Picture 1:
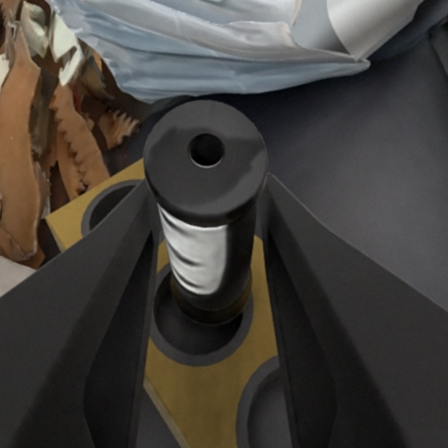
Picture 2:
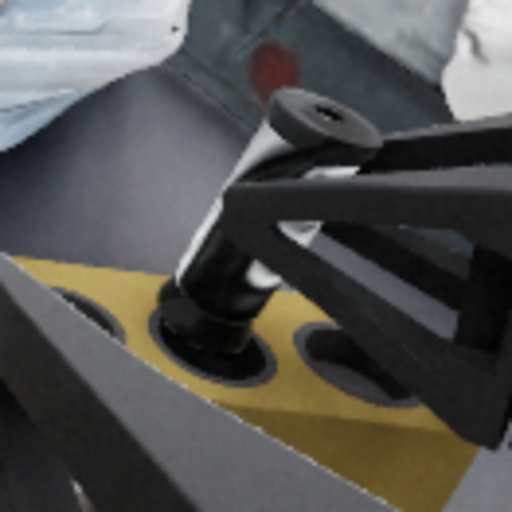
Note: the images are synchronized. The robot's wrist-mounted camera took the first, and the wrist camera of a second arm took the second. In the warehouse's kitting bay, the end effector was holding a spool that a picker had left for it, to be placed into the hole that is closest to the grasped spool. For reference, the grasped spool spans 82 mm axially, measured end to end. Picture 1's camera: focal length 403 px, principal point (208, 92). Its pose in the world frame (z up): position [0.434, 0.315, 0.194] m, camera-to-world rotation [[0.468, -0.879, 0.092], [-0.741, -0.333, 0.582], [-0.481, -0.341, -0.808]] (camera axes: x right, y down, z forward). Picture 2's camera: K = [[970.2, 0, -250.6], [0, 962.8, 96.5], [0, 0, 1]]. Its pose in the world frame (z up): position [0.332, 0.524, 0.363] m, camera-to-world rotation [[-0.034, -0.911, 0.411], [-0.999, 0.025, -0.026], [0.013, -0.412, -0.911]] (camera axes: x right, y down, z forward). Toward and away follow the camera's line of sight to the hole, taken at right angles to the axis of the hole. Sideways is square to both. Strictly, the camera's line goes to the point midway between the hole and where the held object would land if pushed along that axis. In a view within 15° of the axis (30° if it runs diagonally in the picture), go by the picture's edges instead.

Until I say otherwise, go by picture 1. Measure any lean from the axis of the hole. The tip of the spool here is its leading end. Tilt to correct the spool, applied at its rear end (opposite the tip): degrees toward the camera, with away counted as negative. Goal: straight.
-8.1°

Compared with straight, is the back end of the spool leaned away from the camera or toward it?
Toward the camera

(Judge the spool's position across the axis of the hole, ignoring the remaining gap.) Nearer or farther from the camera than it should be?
farther

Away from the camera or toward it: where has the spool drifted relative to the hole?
Away from it

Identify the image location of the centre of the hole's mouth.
(198, 302)

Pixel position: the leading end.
(211, 281)

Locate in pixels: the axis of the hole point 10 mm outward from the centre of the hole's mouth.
(198, 289)

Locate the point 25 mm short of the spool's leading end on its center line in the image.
(210, 254)

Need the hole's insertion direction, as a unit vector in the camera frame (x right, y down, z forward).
[0.01, 0.77, 0.64]

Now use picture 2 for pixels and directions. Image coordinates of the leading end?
(199, 321)

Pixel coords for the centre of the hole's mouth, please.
(210, 343)

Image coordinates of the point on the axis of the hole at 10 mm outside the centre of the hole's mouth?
(220, 318)

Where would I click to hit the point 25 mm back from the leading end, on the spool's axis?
(235, 264)

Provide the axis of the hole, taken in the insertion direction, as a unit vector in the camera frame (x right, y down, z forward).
[-0.09, 0.88, 0.46]

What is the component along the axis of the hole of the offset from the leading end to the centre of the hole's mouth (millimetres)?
2.2

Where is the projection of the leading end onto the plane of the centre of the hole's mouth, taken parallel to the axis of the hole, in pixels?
(197, 326)

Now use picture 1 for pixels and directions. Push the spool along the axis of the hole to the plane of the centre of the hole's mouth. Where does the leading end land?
(211, 284)

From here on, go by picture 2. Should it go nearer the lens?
Yes
